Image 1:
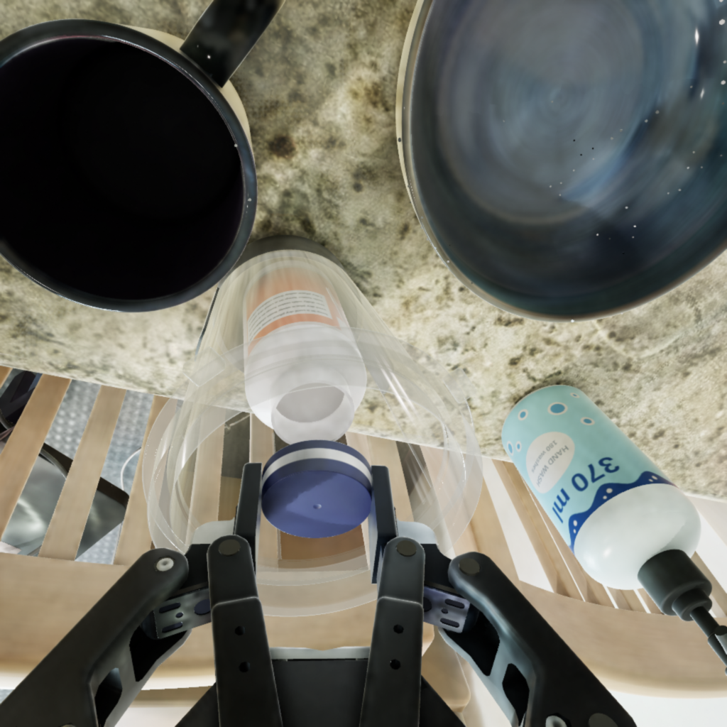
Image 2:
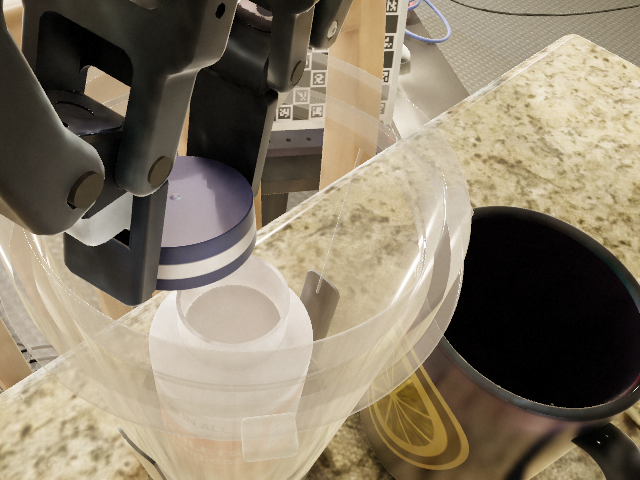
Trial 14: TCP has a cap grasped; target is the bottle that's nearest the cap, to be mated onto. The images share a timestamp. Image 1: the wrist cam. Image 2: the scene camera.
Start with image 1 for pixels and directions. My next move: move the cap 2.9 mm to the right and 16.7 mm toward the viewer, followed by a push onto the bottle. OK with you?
Not yet. Tilt the cap's back end 9 degrees to the right and 7 degrees toward the viewer, pivoting on its leading end. Then make that move, and slide it straight on.
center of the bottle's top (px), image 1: (313, 415)
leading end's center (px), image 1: (317, 476)
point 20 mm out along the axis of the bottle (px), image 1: (320, 449)
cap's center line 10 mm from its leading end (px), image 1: (317, 498)
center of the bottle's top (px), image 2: (234, 297)
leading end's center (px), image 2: (180, 237)
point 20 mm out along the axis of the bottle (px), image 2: (235, 253)
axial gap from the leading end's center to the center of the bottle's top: 14.9 mm
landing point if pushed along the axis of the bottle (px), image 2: (183, 270)
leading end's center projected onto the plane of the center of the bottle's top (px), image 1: (312, 450)
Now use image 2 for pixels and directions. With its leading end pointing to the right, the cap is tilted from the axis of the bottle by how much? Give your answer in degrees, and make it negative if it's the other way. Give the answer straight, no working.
2
